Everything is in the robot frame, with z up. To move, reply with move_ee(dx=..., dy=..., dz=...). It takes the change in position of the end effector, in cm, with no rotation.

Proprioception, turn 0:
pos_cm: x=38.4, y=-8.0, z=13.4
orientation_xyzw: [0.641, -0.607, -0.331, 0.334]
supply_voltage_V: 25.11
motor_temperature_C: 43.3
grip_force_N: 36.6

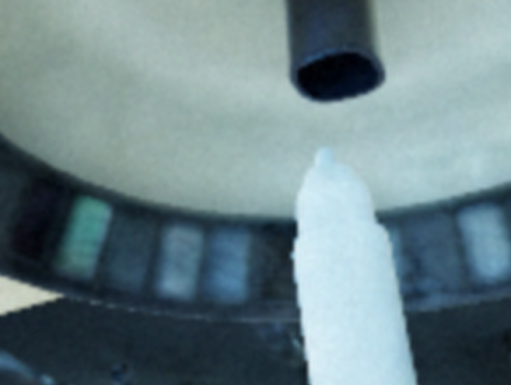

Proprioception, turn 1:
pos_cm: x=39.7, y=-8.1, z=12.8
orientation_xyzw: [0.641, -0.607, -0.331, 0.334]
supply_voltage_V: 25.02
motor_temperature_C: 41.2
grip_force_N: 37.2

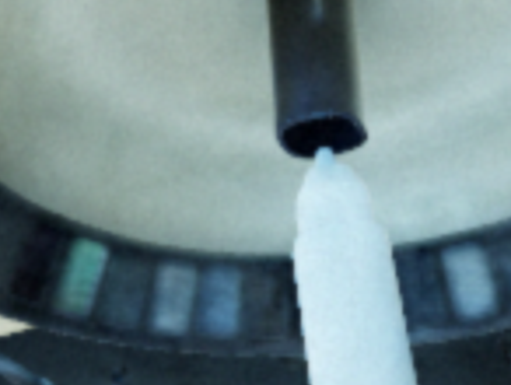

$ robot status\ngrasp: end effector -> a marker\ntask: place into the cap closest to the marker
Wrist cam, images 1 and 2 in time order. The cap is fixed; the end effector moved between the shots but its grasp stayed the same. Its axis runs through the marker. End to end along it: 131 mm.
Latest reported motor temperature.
41.2 C
